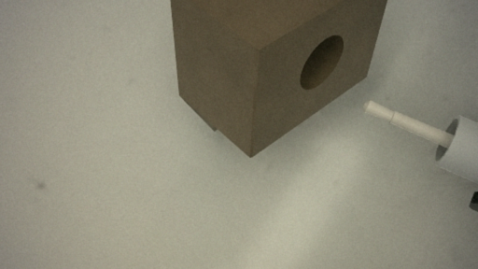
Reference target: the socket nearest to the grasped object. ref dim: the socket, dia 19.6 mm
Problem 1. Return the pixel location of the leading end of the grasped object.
x=364, y=104
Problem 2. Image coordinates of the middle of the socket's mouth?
x=322, y=63
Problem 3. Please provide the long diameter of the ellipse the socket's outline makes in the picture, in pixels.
64 px
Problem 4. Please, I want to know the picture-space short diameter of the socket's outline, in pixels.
28 px
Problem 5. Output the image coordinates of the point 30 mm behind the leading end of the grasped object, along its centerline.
x=464, y=147
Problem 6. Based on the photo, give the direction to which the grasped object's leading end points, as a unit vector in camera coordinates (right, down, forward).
[-0.90, -0.41, 0.14]
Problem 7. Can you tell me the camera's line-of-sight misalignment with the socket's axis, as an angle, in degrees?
64 degrees
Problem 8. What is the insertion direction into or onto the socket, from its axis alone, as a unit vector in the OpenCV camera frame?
[-0.67, -0.57, 0.48]
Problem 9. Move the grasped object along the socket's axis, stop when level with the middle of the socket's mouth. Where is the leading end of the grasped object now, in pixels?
x=311, y=67
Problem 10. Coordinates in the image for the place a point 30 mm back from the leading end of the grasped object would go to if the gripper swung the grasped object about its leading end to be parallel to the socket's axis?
x=453, y=167
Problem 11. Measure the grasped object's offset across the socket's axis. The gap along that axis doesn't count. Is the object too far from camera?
No
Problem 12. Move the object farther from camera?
Yes
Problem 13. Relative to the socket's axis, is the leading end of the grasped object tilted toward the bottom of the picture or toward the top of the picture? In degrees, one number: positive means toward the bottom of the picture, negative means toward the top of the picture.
+12
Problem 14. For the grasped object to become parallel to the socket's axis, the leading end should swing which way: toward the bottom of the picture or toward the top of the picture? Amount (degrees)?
Up, 12 degrees
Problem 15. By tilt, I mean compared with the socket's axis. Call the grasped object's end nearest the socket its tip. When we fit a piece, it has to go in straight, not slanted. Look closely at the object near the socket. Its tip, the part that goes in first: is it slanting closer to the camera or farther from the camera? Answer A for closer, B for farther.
A
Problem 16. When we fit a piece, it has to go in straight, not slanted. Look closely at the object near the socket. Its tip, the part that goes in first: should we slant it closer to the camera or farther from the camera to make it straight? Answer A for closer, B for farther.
B
